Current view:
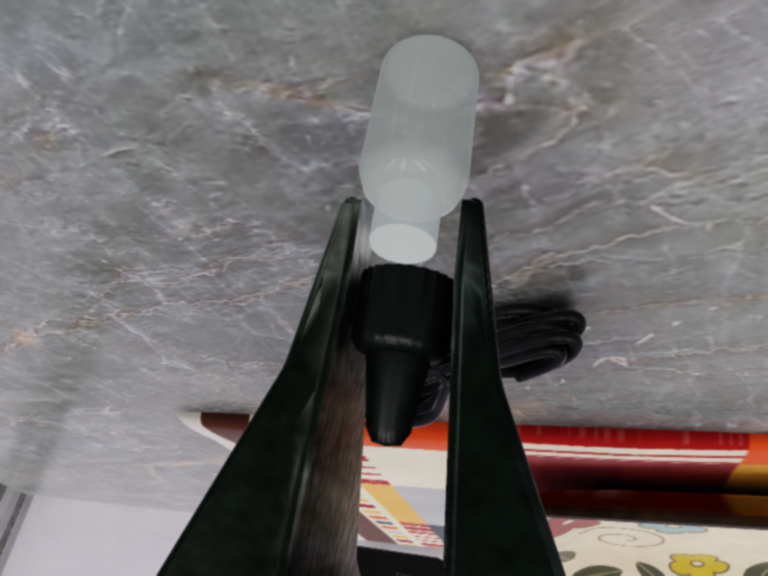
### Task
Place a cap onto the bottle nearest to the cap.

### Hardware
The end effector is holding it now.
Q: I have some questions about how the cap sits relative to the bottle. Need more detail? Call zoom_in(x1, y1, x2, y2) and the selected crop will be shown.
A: zoom_in(170, 90, 600, 520)
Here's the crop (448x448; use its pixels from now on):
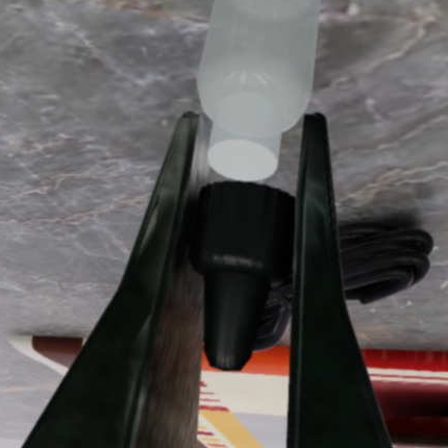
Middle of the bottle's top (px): (242, 161)
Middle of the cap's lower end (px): (249, 198)
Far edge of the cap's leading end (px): (246, 212)
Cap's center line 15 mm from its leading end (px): (235, 295)
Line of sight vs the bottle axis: 55°
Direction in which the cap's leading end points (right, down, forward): [0.14, -0.95, 0.29]
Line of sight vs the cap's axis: 72°
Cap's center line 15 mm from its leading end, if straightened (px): (235, 287)
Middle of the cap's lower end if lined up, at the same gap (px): (234, 208)
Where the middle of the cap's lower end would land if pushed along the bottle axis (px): (256, 150)

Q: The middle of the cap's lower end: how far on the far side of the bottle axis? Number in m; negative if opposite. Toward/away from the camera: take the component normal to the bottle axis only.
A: -0.0036

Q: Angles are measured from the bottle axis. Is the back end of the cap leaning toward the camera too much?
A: No

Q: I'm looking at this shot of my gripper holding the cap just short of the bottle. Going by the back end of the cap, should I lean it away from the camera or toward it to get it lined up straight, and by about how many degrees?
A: Toward the camera, 14°
